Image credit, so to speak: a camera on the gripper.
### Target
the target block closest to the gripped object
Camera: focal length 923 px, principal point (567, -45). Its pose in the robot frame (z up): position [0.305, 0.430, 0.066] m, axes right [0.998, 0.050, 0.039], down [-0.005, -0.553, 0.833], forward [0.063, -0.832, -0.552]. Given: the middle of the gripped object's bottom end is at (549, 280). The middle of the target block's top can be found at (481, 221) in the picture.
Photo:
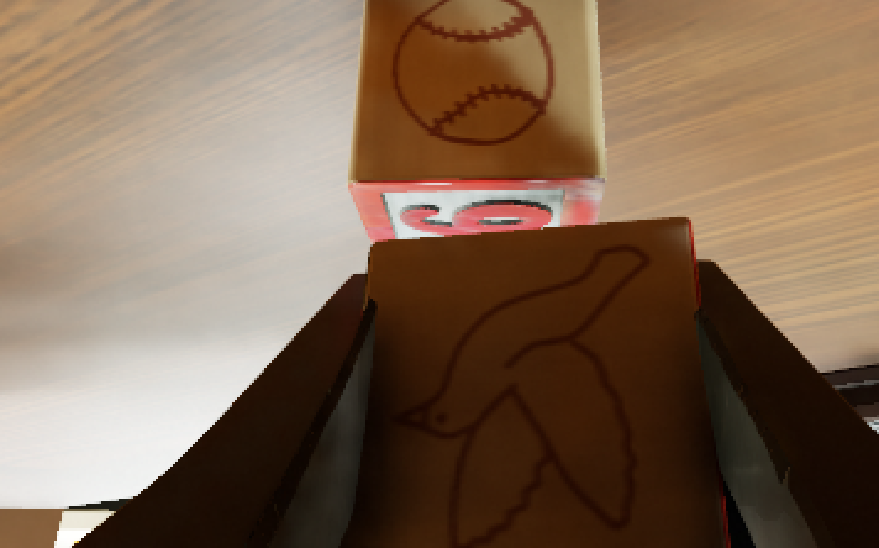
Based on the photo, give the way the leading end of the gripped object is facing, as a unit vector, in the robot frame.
[0.02, -0.12, -0.99]
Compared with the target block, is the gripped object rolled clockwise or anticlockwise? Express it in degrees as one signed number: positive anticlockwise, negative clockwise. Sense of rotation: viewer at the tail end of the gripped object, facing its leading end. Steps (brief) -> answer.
Across its leading end, its midline runs from (408, 291) to (694, 269)
Matched to the target block, that would run from (404, 281) to (692, 279)
So it's rolled about 10° anticlockwise
Answer: 10
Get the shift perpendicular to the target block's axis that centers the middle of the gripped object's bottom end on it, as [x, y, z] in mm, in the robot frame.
[-7.9, -15.8, 0.0]
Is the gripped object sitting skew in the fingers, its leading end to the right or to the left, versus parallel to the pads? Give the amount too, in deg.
1° right
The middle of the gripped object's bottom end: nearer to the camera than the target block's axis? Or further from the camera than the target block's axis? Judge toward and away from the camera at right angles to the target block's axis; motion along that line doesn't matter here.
Nearer
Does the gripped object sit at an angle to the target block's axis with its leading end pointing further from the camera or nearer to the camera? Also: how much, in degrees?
7° further
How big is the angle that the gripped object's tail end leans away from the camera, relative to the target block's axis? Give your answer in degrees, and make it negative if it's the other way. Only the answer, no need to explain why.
-7
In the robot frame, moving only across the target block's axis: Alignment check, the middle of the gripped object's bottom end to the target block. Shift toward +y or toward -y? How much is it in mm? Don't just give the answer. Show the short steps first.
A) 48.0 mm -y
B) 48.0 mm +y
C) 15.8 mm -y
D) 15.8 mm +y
Move to the right ≈ -7.9 mm, along [1.00, 0.00, 0.00]
Move further from the camera ≈ 15.8 mm, along [0.00, -1.00, 0.00]
y: -7.9 × 0.0 + 15.8 × -1.0 = -15.8 mm
Answer: C
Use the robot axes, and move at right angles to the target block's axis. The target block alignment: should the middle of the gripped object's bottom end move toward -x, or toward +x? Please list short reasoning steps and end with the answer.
Move to the right ≈ -7.9 mm, along [1.00, 0.00, 0.00]
Move further from the camera ≈ 15.8 mm, along [0.00, -1.00, 0.00]
x: -7.9 × 1.0 + 15.8 × 0.0 = -7.9 mm
Answer: -x
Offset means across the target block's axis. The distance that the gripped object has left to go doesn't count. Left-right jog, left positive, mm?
7.9 mm
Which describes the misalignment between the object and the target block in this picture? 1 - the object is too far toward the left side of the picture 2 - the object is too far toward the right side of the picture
2
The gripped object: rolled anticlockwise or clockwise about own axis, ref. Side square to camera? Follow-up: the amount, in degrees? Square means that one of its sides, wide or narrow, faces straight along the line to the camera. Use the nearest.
8° anticlockwise
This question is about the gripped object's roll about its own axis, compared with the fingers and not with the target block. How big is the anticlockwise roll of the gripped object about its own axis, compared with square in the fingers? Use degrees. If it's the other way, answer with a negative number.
8
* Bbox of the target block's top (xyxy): [342, 178, 610, 257]
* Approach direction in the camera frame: [-0.04, -0.83, 0.55]
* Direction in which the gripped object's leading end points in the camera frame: [-0.03, -0.76, 0.65]
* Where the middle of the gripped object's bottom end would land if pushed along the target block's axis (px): (546, 176)
